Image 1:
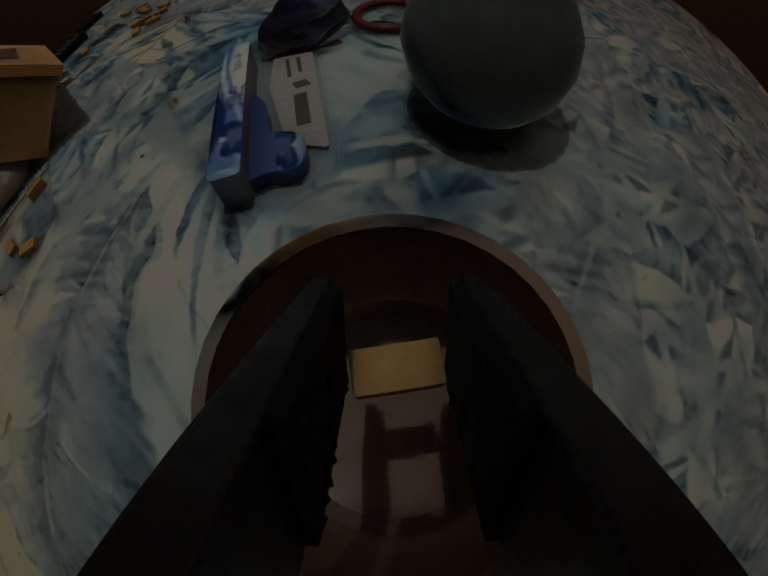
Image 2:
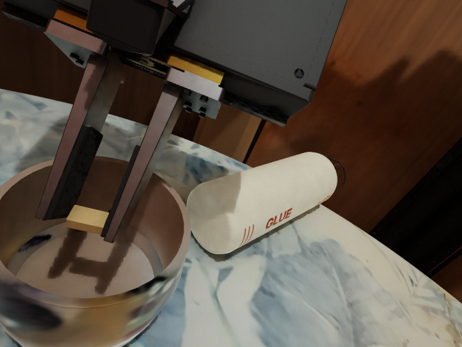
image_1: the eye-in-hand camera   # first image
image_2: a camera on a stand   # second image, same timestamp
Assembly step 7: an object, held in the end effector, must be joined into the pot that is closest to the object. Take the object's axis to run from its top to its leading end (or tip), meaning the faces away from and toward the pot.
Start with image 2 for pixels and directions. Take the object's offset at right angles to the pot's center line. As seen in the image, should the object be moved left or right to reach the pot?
Right

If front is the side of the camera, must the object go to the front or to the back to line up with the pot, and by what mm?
To the back, 6.5 mm.

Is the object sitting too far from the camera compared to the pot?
No

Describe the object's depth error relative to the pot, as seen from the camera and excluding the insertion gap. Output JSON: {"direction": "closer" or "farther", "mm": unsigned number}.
{"direction": "closer", "mm": 6.5}

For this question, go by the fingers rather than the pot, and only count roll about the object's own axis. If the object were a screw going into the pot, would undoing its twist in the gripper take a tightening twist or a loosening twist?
It would take a tightening twist of 8 degrees.

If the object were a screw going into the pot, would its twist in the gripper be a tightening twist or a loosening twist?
It would be a loosening twist of 8 degrees.

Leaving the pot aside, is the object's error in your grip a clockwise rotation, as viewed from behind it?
No
